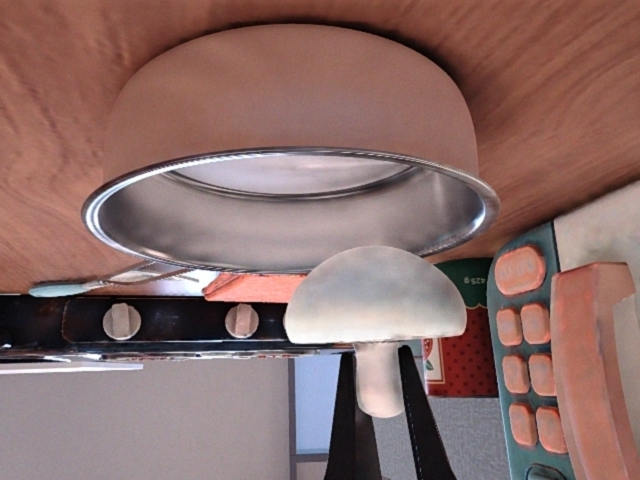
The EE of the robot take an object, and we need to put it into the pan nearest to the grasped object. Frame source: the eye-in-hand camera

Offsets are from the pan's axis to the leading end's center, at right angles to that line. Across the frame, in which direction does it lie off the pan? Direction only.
right
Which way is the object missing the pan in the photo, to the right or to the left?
It's missing it to the right.
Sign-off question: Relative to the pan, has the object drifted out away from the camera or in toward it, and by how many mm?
Out away from the camera, 4.7 mm
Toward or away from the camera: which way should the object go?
Toward the camera
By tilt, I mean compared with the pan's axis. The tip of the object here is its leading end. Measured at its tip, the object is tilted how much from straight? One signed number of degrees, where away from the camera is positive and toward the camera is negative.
-5°
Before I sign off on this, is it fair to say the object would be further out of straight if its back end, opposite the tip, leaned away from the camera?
Yes
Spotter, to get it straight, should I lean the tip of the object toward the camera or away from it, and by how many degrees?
Away from the camera, 5°
